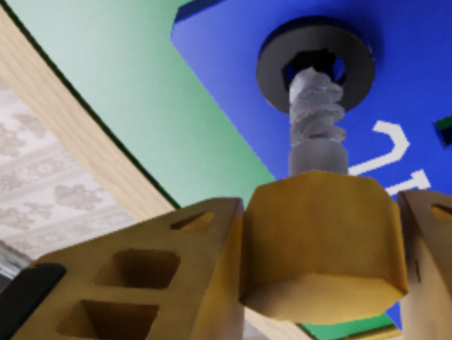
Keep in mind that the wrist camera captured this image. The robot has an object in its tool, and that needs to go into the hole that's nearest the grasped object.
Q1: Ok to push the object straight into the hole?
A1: Not yet. Tilt the object's tail end 11° toward the viewer, pivoting on its leading end. Then slide it straight in.
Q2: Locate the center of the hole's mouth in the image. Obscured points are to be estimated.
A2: (315, 76)
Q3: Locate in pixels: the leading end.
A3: (315, 81)
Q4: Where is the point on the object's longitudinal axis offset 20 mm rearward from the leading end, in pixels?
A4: (318, 167)
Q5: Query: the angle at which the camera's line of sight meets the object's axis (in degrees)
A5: 49
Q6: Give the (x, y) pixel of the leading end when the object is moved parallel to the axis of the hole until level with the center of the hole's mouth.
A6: (315, 75)
